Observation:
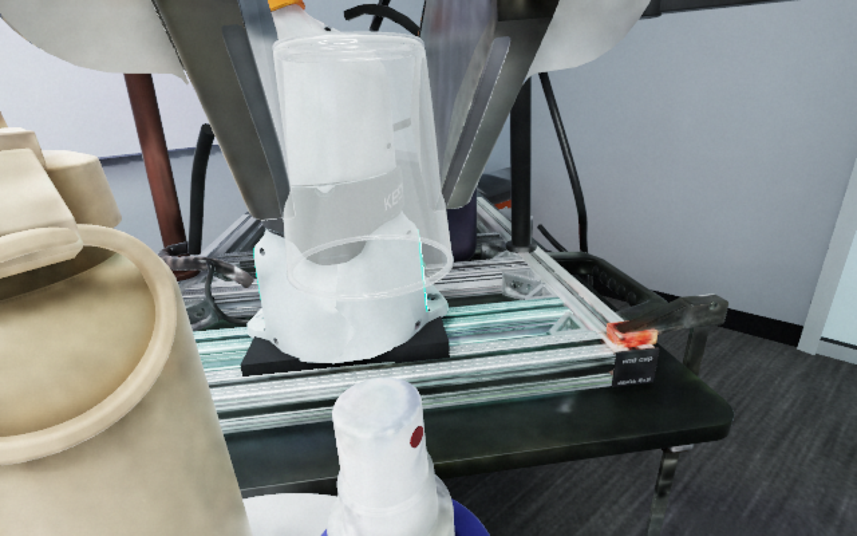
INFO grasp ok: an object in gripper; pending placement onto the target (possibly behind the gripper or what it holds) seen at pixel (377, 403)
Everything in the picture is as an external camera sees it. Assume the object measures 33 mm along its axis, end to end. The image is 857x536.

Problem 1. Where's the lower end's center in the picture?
[371, 264]

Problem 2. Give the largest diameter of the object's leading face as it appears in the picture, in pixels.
167

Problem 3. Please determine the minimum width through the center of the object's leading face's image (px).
61

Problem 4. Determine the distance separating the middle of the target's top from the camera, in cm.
8.8 cm

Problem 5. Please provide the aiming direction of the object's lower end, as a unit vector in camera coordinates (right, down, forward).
[0.04, 0.92, 0.38]

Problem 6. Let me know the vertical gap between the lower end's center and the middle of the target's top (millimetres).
29.7

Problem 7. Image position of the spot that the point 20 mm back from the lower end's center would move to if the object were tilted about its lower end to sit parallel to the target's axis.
[358, 140]

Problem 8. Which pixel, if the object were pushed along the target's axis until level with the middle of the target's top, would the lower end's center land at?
[387, 406]

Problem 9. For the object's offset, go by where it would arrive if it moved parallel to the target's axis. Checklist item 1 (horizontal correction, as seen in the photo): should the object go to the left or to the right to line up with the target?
Left

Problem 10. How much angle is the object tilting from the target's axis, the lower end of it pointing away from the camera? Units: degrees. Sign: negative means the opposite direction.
+1

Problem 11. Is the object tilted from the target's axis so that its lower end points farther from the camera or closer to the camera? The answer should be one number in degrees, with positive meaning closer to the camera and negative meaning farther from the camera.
-1

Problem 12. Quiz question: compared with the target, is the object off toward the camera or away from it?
Toward it

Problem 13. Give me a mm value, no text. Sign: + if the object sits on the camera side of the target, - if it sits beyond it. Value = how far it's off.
1.5

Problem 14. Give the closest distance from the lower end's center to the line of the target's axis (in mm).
2.3
